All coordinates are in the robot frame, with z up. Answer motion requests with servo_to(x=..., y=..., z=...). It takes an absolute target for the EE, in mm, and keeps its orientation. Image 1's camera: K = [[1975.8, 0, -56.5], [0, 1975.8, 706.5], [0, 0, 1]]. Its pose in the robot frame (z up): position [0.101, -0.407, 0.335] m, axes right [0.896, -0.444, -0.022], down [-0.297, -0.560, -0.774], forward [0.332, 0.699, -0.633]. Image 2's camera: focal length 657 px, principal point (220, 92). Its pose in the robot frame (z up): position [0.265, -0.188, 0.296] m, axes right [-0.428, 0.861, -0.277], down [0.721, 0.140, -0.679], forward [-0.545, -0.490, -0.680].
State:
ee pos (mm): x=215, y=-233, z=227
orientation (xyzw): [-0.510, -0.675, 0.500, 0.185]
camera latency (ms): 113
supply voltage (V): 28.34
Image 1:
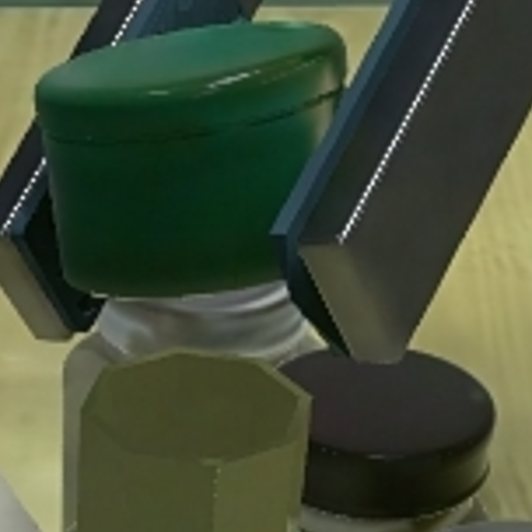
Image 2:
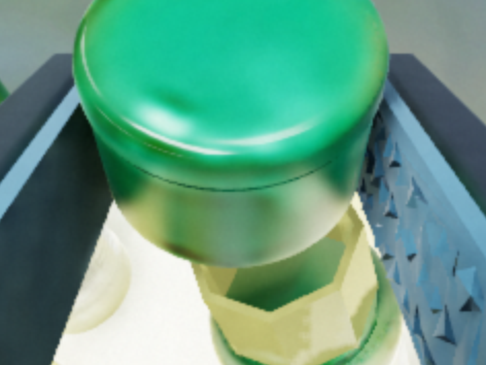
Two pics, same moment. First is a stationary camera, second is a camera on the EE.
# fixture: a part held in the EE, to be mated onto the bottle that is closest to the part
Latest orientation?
[-0.510, -0.675, 0.500, 0.185]

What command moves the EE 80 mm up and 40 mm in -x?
servo_to(x=175, y=-233, z=307)

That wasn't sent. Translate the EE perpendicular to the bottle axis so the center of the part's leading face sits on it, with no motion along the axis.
servo_to(x=215, y=-232, z=227)
